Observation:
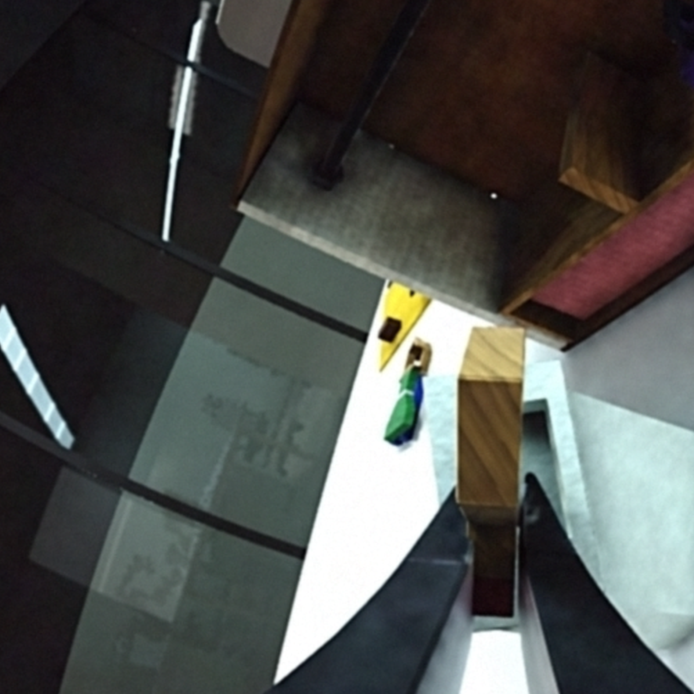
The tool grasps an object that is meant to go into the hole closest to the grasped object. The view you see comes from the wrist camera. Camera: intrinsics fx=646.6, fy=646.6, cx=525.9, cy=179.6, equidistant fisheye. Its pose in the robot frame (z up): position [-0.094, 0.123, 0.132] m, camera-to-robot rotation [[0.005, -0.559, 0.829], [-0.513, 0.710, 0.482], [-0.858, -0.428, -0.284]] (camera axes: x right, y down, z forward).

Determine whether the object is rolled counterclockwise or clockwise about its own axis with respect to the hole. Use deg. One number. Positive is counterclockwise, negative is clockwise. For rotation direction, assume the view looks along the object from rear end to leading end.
-12
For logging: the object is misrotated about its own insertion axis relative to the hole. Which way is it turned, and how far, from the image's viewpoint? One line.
clockwise 12 degrees
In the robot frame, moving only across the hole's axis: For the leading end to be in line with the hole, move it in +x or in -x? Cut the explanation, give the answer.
+x
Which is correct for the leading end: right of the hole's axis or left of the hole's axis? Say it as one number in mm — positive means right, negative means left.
-7.0
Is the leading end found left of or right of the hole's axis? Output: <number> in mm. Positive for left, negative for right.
7.0
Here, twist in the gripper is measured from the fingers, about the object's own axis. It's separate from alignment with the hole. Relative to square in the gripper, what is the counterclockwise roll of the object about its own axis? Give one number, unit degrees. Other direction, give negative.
-1
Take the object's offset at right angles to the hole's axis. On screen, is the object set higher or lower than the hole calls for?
lower
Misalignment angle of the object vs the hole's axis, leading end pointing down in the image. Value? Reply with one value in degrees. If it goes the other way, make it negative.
5
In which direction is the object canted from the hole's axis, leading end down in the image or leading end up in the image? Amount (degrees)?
5 deg down
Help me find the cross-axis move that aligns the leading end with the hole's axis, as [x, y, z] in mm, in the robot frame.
[5.2, -5.3, -4.9]
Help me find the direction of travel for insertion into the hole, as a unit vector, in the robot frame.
[0.39, 0.80, -0.46]
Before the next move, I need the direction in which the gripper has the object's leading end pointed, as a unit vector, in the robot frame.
[0.31, 0.83, -0.47]
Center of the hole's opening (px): (535, 470)
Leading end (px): (500, 489)
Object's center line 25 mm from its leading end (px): (497, 460)
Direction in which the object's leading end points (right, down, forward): [-0.02, 0.62, 0.79]
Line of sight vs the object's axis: 11 deg
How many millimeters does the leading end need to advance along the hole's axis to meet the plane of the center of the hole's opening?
Unclear when looking along the axis: probably 10 to 25 mm. A look from the side would help.
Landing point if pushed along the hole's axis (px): (501, 495)
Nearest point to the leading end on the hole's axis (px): (537, 461)
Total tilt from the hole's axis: 5 deg
